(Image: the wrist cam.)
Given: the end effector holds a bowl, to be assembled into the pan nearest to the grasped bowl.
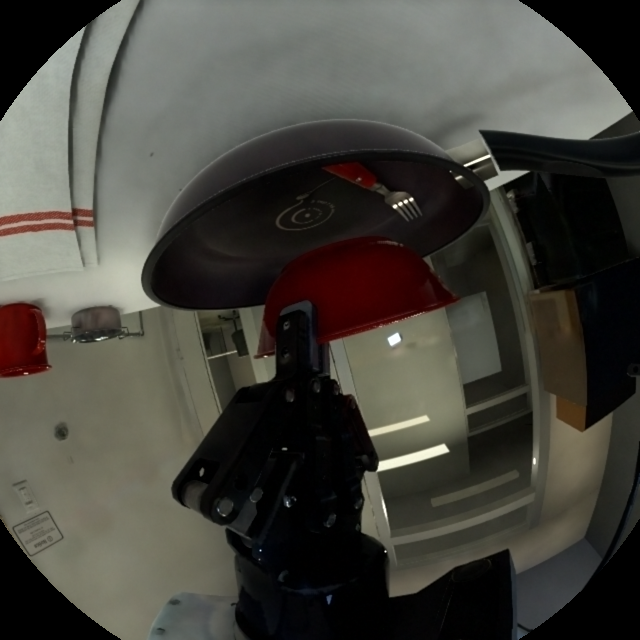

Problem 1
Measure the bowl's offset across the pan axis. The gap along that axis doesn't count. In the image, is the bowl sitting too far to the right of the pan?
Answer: Yes
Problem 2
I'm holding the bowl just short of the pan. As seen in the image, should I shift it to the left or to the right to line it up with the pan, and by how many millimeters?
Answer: To the left, 13.1 mm
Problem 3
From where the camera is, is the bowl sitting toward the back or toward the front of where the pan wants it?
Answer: front
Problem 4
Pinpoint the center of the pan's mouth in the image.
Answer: (323, 266)
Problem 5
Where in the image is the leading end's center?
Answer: (337, 261)
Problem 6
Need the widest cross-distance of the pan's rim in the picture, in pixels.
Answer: 343 px
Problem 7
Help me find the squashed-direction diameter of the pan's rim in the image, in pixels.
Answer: 118 px
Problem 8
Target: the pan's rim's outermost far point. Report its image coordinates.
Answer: (332, 289)
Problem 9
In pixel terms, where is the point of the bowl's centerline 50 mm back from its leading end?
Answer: (355, 321)
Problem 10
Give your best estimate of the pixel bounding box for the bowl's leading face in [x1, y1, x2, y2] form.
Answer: [280, 236, 393, 280]
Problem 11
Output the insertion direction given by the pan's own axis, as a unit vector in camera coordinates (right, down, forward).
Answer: [-0.25, -0.97, 0.06]
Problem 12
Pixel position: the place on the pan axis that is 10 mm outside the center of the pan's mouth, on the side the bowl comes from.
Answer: (326, 276)
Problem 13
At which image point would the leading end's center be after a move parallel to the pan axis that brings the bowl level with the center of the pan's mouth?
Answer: (335, 251)
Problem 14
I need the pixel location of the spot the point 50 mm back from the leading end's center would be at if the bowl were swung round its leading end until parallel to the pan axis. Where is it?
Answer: (354, 322)
